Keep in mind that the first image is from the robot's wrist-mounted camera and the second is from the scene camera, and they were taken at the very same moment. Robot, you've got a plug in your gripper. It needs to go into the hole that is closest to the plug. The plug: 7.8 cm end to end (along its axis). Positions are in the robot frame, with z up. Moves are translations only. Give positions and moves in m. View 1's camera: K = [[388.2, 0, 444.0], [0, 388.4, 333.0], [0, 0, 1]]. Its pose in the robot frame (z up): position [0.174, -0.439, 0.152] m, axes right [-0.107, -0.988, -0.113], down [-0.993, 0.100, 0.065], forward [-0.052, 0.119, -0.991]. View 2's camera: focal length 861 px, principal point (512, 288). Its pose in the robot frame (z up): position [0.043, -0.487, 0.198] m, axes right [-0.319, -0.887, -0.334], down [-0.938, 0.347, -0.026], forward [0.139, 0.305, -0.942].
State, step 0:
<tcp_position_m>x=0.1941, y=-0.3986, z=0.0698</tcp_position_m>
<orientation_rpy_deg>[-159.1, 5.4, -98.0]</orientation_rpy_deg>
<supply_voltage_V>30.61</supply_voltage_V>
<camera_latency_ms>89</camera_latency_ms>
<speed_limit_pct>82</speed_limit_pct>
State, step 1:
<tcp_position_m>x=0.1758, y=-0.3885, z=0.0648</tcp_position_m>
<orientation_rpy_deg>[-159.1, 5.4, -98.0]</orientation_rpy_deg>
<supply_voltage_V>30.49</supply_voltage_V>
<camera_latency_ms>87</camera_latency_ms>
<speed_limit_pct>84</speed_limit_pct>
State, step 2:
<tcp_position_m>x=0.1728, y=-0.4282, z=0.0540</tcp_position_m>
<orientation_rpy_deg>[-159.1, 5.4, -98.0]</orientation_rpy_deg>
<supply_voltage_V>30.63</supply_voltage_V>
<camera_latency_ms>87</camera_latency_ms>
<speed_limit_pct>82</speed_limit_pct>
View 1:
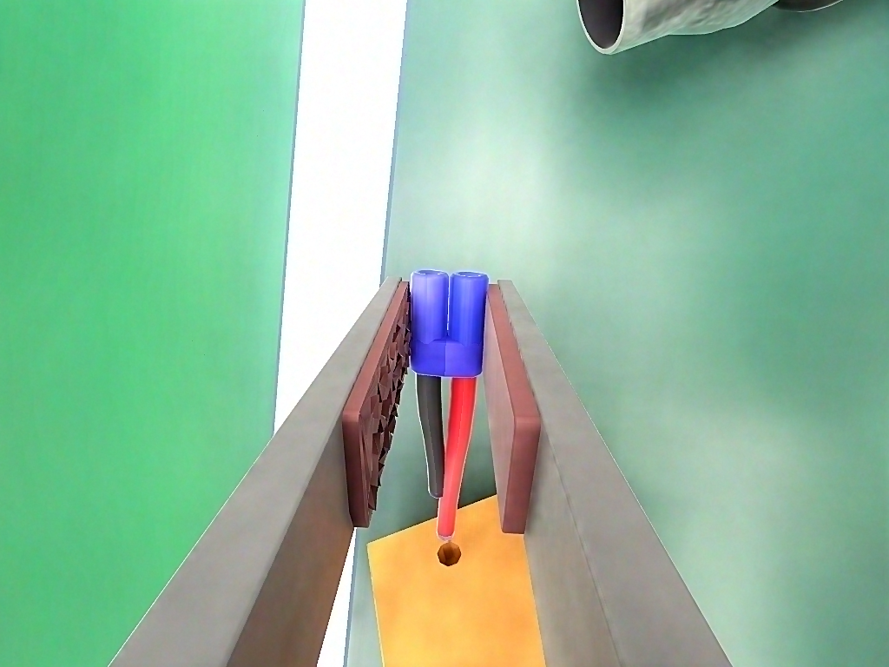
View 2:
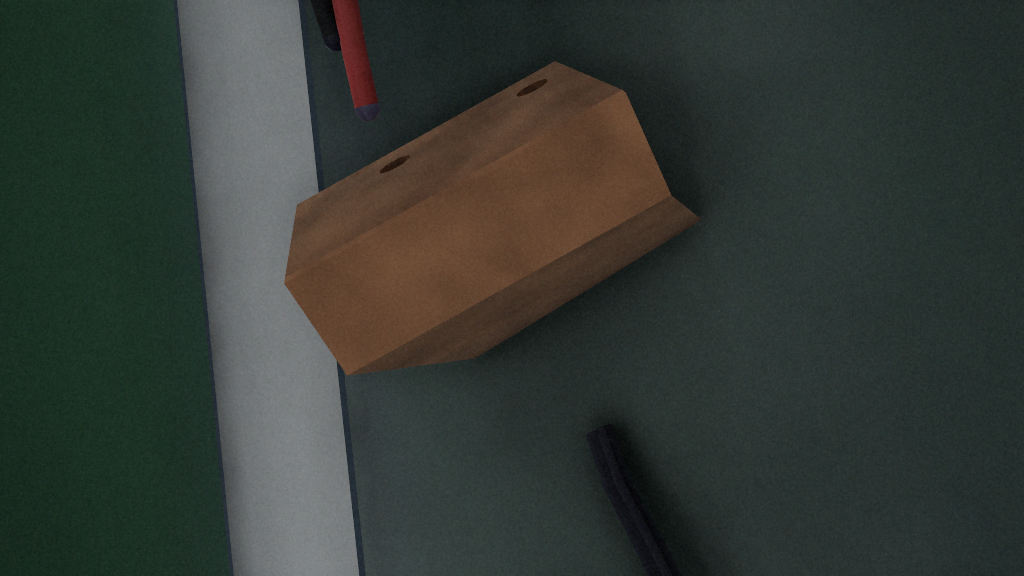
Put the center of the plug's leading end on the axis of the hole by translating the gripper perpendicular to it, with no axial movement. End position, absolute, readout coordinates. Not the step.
x=0.1729, y=-0.4279, z=0.0538
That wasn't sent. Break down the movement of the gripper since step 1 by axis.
x=-0.0030, y=-0.0397, z=-0.0108
